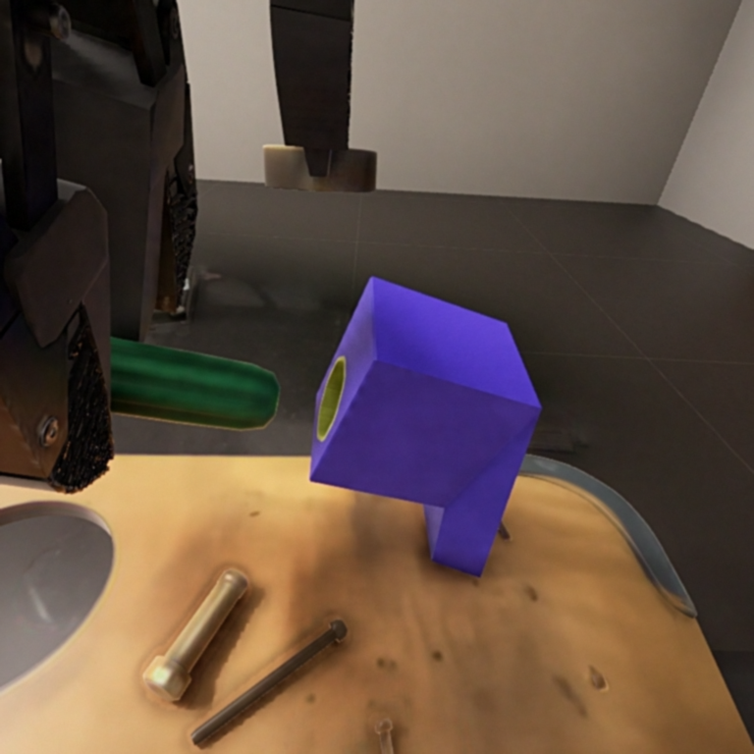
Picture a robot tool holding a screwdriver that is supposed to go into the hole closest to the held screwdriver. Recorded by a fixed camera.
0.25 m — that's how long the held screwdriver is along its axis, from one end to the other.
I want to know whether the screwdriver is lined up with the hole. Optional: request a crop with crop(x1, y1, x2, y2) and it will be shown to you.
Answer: crop(30, 280, 360, 610)
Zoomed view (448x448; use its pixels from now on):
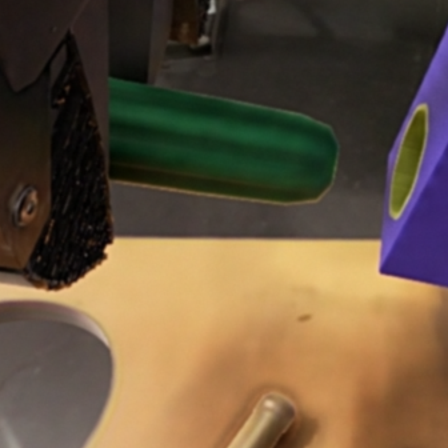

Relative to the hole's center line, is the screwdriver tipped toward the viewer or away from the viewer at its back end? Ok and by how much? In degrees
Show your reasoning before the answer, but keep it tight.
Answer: If it were straight, the screwdriver would be seen about 85° from end-on
It's seen about 91° from end-on
Its back end leans 91 - 85 = 6° away from the viewer, so its leading end points toward the viewer
Answer: away, 6°

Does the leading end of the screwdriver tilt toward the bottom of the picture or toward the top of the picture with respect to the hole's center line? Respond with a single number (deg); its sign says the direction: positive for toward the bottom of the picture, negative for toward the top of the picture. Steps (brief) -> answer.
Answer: Leading end at [335, 165]
50 mm back along its center line: [120, 130]
If it were straight, that would be at [117, 112]
The difference has a component of 18.1 px toward the bottom of the picture
At about 4.38 px/mm, that's 18.1 / 4.38 = 4.1 mm
Its back end leans asin(4.1 / 50) = 5° that way, so its leading end points toward the top of the picture
Answer: -5

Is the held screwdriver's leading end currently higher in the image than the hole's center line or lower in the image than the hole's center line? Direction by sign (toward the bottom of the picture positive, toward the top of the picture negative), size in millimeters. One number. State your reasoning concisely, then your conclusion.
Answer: Leading end at [335, 165], hole at [407, 160]
Gap along the axis ≈ 16.3 mm
Pushed straight in, it lands at [398, 181]
Its miss has a component of 22.2 px toward the bottom of the picture
Scale that way ≈ 3.94 px/mm
Offset = 22.2 / 3.94 = 5.6 mm
Answer: 5.6

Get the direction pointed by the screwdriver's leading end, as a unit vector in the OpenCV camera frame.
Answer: [0.97, 0.17, 0.19]

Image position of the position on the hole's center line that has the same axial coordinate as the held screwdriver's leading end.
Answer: [343, 144]
